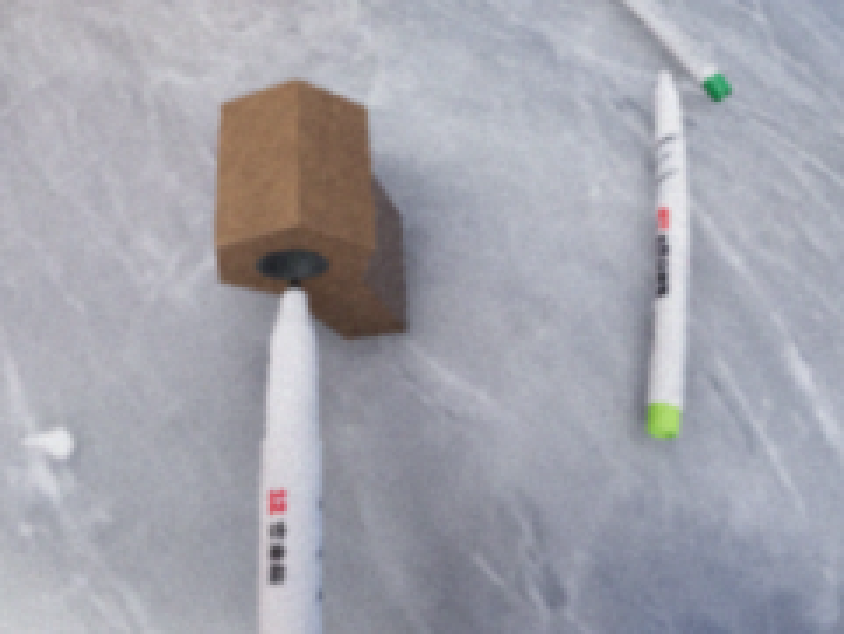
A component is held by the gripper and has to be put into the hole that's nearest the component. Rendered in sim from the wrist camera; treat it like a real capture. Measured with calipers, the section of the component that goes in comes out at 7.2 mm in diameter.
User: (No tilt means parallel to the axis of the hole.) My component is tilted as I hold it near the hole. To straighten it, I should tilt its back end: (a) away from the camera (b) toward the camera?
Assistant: a
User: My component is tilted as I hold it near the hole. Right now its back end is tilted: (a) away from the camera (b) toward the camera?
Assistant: b
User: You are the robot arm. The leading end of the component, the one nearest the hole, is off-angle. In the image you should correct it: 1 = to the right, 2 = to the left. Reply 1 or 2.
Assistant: 2
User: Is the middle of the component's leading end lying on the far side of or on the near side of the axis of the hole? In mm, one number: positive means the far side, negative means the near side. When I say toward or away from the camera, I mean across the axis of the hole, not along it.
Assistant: 2.8
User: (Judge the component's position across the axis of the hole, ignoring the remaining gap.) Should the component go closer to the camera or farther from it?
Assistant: Closer
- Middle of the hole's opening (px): (292, 265)
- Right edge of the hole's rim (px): (323, 265)
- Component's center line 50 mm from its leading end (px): (290, 540)
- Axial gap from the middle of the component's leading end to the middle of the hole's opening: 1.4 mm
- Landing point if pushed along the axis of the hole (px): (294, 271)
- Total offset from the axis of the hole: 2.8 mm
